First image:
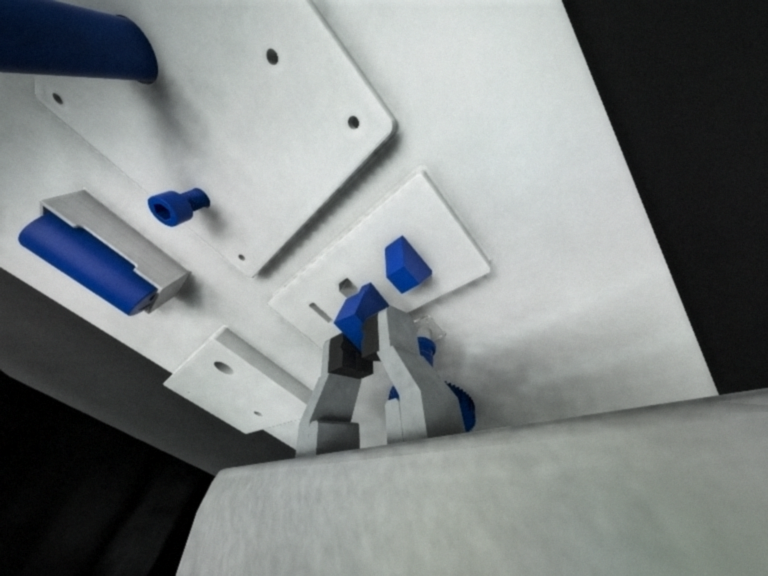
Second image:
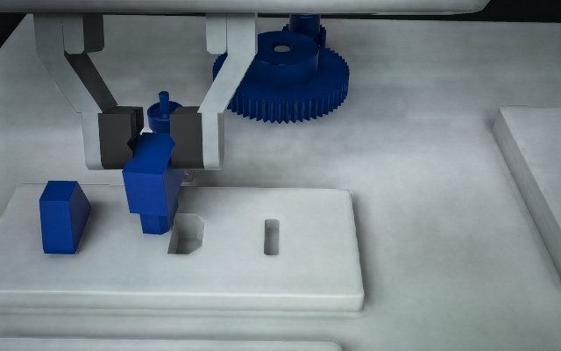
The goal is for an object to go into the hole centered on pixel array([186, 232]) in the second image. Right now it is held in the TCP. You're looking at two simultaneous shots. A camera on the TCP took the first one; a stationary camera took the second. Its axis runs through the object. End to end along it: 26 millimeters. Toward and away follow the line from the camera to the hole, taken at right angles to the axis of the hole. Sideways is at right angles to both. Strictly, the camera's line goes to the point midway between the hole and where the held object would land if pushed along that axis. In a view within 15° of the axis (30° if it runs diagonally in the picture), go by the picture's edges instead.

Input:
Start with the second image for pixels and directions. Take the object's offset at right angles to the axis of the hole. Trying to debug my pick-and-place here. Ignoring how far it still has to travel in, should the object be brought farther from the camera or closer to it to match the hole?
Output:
Closer
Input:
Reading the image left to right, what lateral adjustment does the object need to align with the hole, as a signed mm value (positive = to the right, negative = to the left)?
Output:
+7.1 mm
